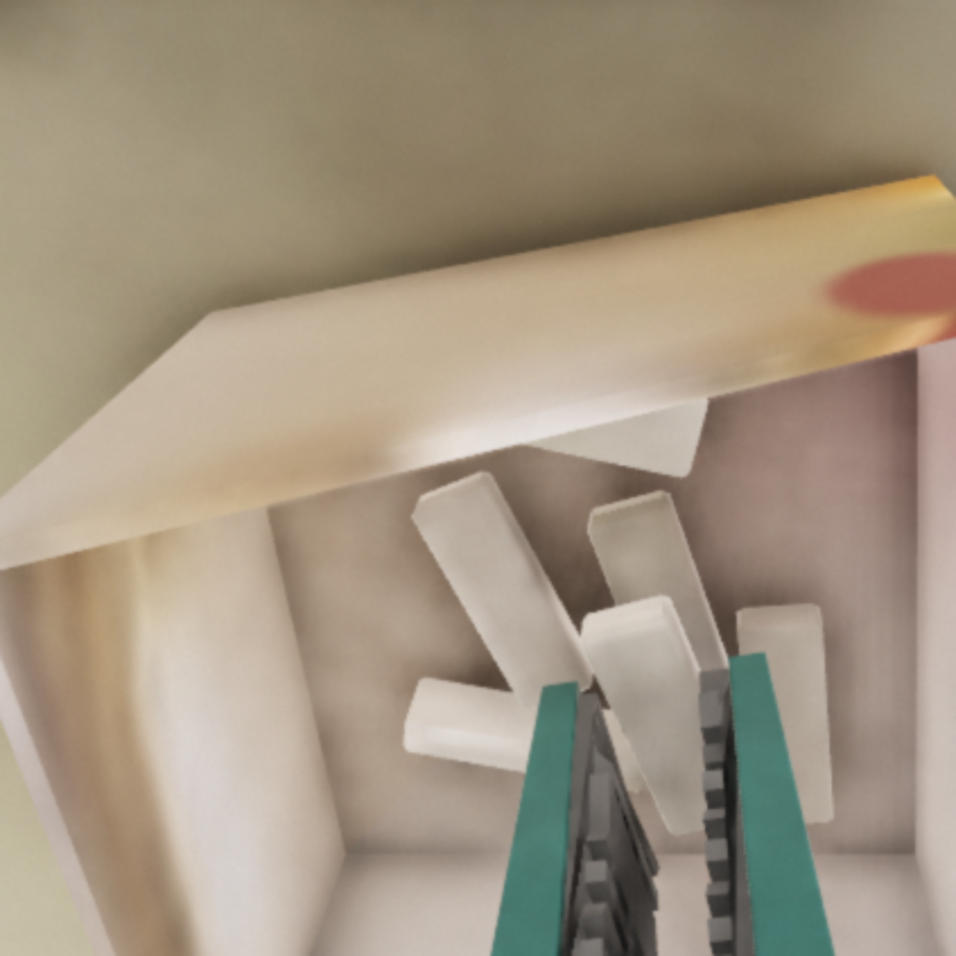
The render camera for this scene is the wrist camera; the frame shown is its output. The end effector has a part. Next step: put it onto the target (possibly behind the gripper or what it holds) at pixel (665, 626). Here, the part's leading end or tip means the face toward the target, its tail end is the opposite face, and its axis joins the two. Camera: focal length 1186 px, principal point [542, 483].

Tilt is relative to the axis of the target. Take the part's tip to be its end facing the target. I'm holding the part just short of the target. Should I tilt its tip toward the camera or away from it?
Away from the camera.

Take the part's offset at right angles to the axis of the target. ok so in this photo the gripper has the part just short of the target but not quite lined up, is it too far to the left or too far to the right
too far to the right

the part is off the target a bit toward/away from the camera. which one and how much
away, 3.7 mm

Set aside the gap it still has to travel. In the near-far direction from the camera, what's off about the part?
It's too far from the camera.

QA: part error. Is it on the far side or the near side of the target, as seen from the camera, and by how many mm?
Far side, 3.7 mm
